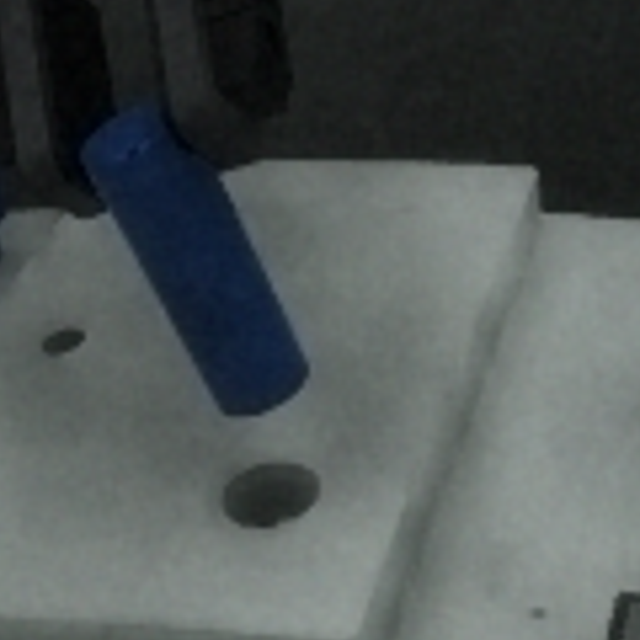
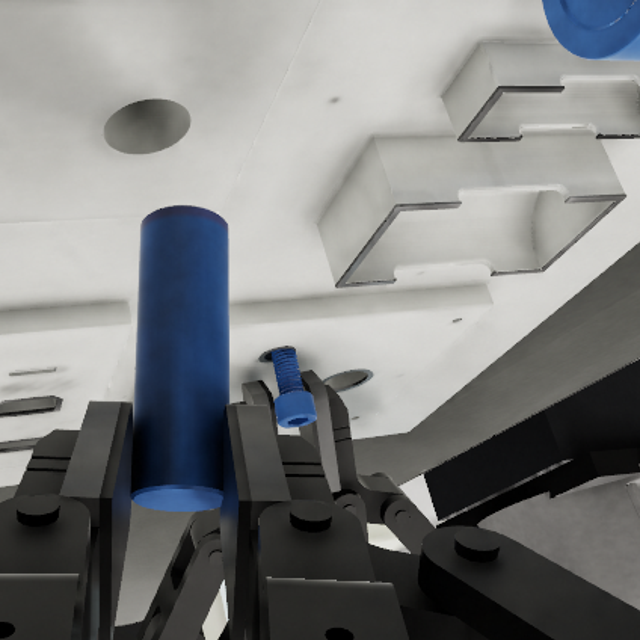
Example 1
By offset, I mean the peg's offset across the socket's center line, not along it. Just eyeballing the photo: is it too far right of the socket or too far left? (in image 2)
It's too far right.

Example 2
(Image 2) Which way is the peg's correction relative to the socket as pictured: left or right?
Left

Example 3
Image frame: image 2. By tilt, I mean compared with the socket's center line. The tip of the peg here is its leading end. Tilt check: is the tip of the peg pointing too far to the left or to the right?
right
